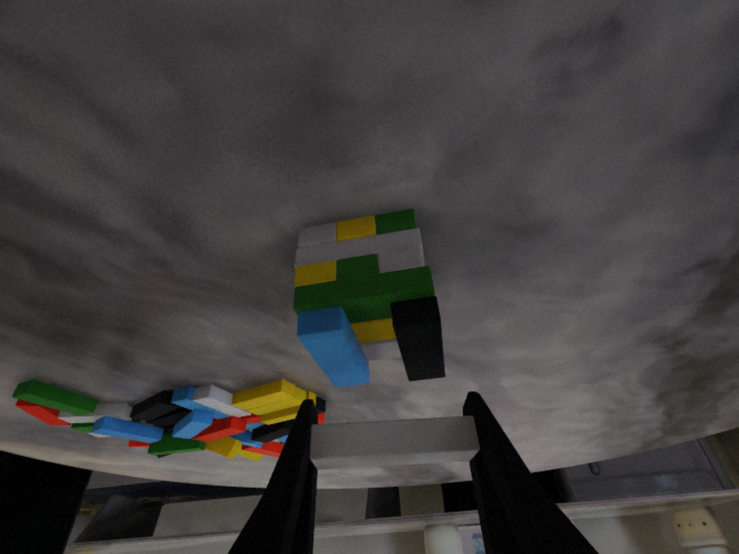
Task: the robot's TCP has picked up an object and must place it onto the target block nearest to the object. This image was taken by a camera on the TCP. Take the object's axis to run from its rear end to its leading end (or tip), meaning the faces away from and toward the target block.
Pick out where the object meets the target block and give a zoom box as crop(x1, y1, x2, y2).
crop(220, 260, 480, 520)
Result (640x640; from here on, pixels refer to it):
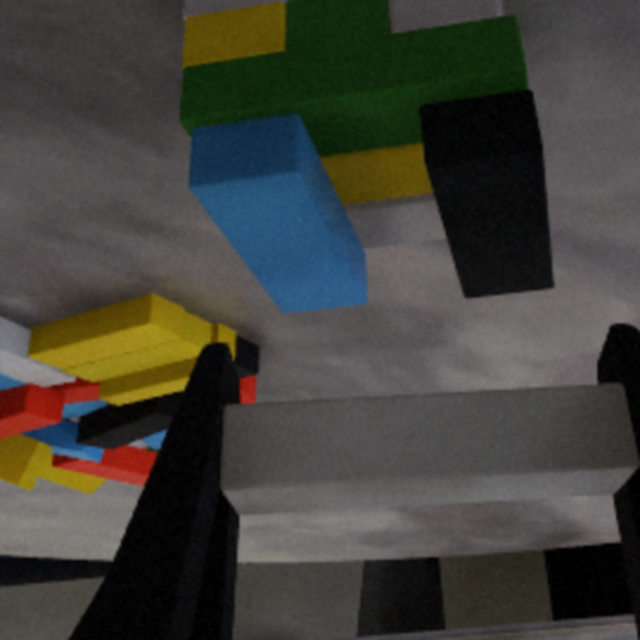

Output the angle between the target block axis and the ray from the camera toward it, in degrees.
61 degrees

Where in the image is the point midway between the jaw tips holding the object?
[418, 352]

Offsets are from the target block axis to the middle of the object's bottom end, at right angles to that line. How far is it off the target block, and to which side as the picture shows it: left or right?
3 mm to the right

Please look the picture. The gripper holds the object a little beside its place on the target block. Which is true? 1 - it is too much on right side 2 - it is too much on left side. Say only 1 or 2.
1

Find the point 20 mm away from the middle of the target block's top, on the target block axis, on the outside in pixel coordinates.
[392, 294]

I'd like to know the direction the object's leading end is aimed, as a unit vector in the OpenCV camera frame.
[-0.05, -0.80, 0.60]

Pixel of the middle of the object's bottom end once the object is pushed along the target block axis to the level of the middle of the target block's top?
[402, 162]

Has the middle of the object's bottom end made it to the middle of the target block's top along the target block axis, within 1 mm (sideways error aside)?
No

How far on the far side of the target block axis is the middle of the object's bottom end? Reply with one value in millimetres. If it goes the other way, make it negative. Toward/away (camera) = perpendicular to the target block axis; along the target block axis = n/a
-4

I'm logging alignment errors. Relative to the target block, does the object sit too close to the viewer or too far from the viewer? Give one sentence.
It sits too close to the viewer.

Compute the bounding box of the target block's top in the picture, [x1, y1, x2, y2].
[320, 144, 444, 206]

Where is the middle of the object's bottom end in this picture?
[422, 410]

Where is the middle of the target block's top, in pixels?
[384, 176]

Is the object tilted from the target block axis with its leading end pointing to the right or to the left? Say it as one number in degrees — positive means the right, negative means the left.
0

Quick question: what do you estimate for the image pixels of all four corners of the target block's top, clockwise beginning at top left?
[320, 159], [431, 144], [444, 193], [342, 206]

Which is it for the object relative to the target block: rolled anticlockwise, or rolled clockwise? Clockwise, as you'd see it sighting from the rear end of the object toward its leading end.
Clockwise
